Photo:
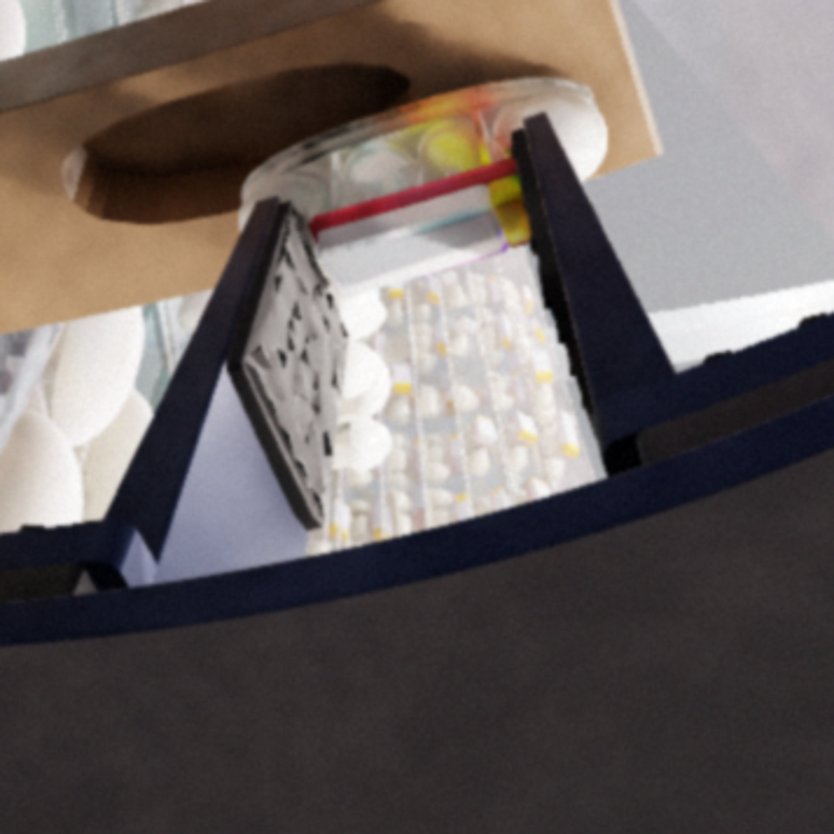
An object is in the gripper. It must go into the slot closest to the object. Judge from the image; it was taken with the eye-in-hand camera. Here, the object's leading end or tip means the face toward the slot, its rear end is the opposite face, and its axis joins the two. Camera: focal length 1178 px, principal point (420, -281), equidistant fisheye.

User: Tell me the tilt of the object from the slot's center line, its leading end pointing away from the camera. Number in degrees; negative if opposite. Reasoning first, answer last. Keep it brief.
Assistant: Leading end at (418, 158)
20 mm back along its center line: (427, 237)
If it were straight, that would be at (426, 234)
The difference has a component of 2.3 px farther from the camera
At about 5.17 px/mm, that's 2.3 / 5.17 = 0.4 mm
Its rear end leans asin(0.4 / 20) = 1° that way, so its leading end points closer to the camera
Final answer: -1
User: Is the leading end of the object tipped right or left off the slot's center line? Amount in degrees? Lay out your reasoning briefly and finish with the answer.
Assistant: Leading end at (418, 158)
20 mm back along its center line: (427, 237)
If it were straight, that would be at (426, 234)
The difference has a component of 0.5 px right
At about 6.84 px/mm, that's 0.5 / 6.84 = 0.1 mm
Its rear end leans asin(0.1 / 20) = 0° that way
Final answer: 0 degrees
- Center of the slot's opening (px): (236, 148)
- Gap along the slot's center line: 3.1 mm
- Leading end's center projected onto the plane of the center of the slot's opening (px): (416, 147)
